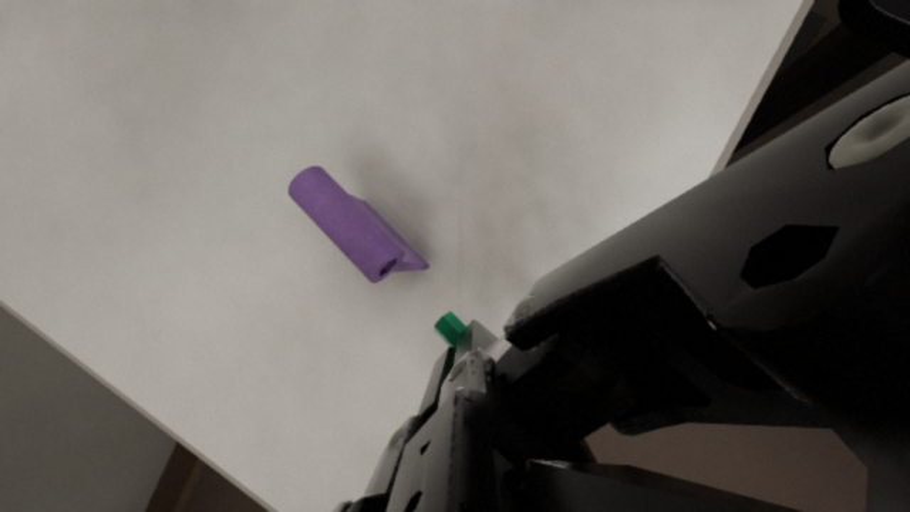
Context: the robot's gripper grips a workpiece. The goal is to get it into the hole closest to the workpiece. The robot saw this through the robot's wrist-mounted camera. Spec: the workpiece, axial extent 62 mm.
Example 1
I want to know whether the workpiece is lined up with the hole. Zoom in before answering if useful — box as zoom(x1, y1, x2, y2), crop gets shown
zoom(340, 220, 490, 370)
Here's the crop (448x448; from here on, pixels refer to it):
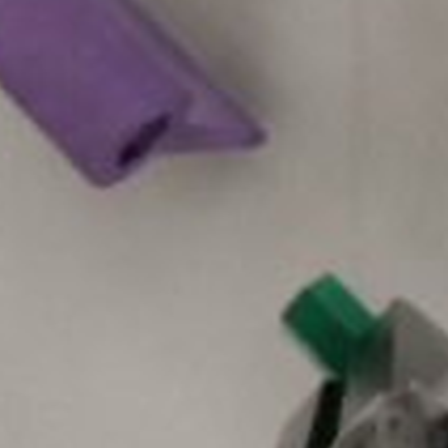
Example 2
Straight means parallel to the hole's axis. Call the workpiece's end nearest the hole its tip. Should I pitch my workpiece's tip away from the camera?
No.
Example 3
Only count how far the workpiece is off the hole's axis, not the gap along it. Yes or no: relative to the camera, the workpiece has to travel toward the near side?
No
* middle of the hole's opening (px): x=144, y=140
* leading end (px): x=303, y=299
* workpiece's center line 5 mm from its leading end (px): x=335, y=332
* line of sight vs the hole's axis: 73 deg
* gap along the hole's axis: 27.2 mm
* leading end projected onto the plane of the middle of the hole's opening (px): x=133, y=122
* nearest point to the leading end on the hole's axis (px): x=304, y=307
